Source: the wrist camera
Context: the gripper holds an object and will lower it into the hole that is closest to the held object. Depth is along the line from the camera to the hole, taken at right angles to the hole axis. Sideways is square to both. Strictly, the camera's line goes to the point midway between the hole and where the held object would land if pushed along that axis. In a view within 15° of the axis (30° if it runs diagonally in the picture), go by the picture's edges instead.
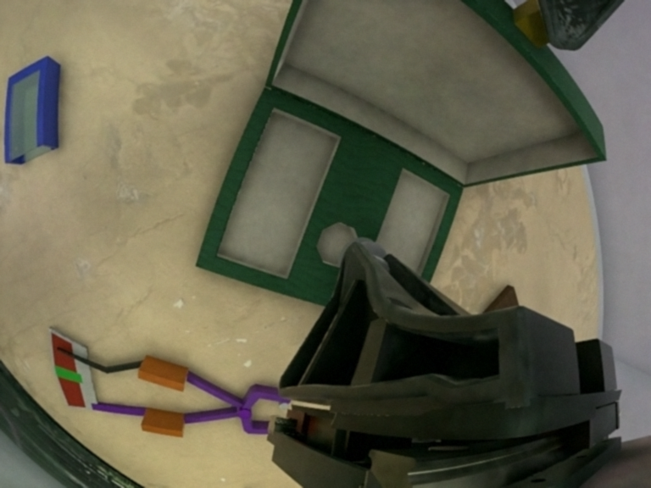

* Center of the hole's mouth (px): [339, 245]
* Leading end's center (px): [359, 259]
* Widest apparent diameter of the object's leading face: 44 px
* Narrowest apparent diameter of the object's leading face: 40 px
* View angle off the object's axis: 24 degrees
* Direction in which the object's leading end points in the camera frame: [-0.20, -0.22, 0.96]
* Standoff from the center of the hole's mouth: 31 mm
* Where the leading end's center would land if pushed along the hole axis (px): [342, 249]

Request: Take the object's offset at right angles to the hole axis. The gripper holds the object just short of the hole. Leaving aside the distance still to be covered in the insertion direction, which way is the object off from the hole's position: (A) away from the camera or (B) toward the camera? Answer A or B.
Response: A

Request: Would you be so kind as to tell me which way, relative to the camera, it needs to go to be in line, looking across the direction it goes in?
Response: Toward the camera

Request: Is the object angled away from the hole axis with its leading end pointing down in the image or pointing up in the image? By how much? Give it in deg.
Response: 5 degrees up

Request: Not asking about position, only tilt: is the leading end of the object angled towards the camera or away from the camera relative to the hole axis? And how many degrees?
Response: 2 degrees away

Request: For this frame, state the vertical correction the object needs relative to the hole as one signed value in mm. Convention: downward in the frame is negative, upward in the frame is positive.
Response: +1 mm

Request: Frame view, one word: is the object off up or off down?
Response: down
